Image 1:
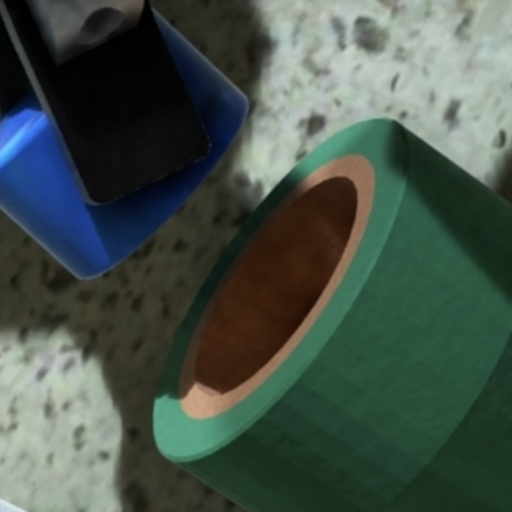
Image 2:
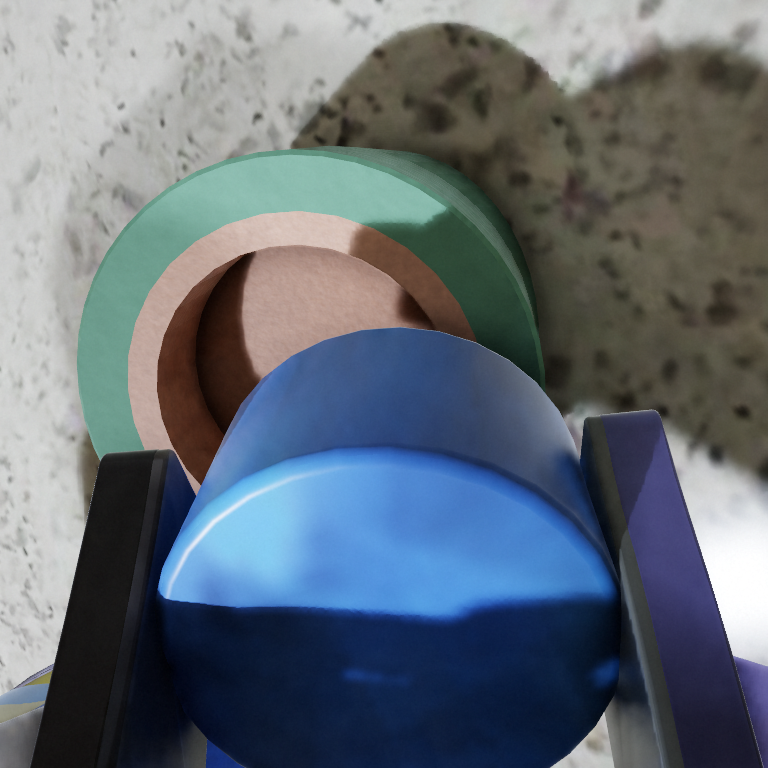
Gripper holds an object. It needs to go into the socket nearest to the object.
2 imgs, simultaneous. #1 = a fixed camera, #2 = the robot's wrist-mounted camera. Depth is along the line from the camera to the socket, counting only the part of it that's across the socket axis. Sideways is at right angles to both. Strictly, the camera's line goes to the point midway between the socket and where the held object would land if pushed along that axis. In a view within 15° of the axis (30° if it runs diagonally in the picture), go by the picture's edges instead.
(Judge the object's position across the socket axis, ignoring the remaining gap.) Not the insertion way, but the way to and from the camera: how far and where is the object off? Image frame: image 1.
16.0 mm too far from the camera

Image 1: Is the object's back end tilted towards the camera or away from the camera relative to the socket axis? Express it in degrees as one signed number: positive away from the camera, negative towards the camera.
5

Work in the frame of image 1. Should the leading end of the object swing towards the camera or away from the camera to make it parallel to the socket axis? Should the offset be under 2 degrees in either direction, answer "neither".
away

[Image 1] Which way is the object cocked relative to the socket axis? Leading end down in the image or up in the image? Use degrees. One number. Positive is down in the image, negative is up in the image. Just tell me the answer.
8

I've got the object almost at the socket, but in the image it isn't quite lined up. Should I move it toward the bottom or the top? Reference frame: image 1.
bottom

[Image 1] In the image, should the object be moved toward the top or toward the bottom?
Bottom
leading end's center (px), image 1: (166, 191)
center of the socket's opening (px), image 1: (274, 285)
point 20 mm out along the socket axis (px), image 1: (179, 219)
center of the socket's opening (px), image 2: (302, 398)
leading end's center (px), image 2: (398, 489)
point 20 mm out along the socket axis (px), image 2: (265, 452)
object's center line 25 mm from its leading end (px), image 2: (389, 645)
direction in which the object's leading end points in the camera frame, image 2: [0.05, -0.44, 0.90]
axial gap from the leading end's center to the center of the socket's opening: 20.0 mm
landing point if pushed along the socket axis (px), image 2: (413, 429)
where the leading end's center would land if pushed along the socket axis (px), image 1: (258, 254)
